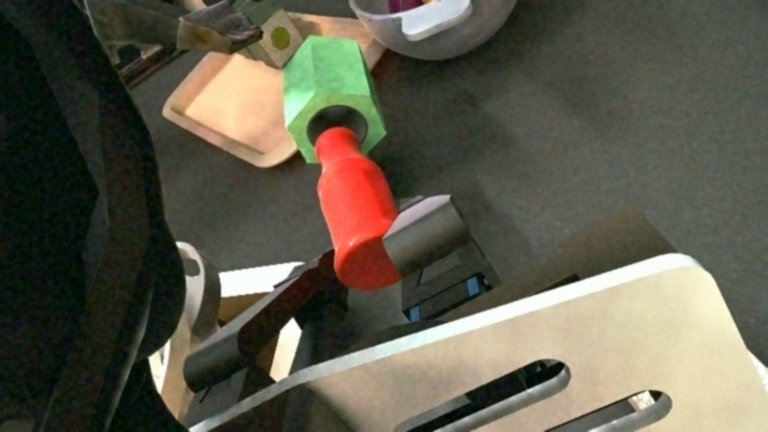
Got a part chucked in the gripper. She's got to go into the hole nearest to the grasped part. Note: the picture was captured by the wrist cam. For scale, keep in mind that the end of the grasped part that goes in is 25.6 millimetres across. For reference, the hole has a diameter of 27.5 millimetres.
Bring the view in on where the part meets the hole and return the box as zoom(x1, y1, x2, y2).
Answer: zoom(180, 30, 490, 340)
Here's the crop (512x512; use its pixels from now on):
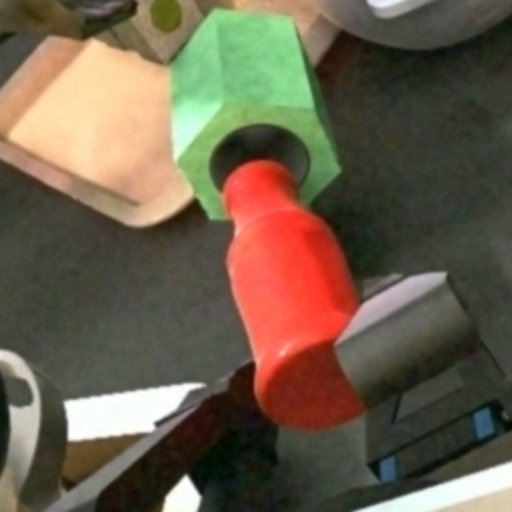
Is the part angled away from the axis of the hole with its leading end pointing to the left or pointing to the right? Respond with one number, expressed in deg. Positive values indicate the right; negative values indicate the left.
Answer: -7
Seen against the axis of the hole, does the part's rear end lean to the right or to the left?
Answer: right
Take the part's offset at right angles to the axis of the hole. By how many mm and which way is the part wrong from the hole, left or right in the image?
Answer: 1.5 mm left
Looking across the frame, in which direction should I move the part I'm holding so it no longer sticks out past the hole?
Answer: To the right.
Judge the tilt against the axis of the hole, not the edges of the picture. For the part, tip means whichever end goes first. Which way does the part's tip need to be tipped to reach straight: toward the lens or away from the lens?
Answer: Toward the lens, by 3°.
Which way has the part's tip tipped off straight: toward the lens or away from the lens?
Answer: Away from the lens, by 3°.
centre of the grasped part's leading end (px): (258, 189)
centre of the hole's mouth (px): (260, 166)
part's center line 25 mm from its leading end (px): (277, 244)
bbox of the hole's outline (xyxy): [212, 127, 306, 202]
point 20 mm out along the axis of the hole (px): (267, 211)
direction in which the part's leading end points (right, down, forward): [-0.27, -0.67, 0.69]
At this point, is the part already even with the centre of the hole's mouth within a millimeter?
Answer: no
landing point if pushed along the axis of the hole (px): (255, 168)
